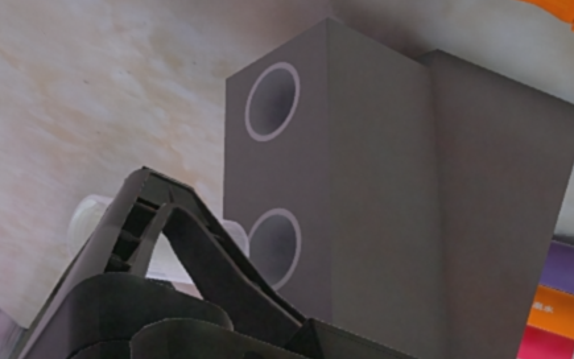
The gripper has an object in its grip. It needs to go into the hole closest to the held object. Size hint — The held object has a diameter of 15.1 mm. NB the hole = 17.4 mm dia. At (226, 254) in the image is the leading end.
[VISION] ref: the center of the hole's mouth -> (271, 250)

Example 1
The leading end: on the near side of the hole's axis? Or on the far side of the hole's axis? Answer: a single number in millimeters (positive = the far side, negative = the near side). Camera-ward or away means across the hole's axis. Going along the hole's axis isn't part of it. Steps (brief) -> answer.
Leading end at (226, 254), hole at (271, 250)
Gap along the axis ≈ 13.8 mm
Pushed straight in, it lands at (273, 267)
Its miss has a component of 6.5 px to the near side
Scale that way ≈ 2.73 px/mm
Offset = 6.5 / 2.73 = 2.4 mm
Answer: -2.4
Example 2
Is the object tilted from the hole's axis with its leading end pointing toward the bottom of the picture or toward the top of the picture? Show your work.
Leading end at (226, 254)
30 mm back along its center line: (113, 236)
If it were straight, that would be at (111, 224)
The difference has a component of 11.3 px toward the bottom of the picture
At about 4.96 px/mm, that's 11.3 / 4.96 = 2.3 mm
Its tail end leans asin(2.3 / 30) = 4° that way, so its leading end points toward the top of the picture
Answer: up
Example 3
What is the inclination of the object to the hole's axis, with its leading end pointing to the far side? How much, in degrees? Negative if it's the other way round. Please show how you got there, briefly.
If it were straight, the object would be seen about 54° from end-on
It's seen about 50° from end-on
Its tail end leans 54 - 50 = 4° to the near side, so its leading end points to the far side
Answer: 4
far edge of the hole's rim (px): (249, 244)
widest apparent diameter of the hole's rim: 74 px
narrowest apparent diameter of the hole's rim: 47 px
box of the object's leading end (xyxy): [205, 221, 249, 288]
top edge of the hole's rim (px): (280, 214)
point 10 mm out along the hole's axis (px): (237, 241)
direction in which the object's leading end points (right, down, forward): [0.78, 0.13, 0.62]
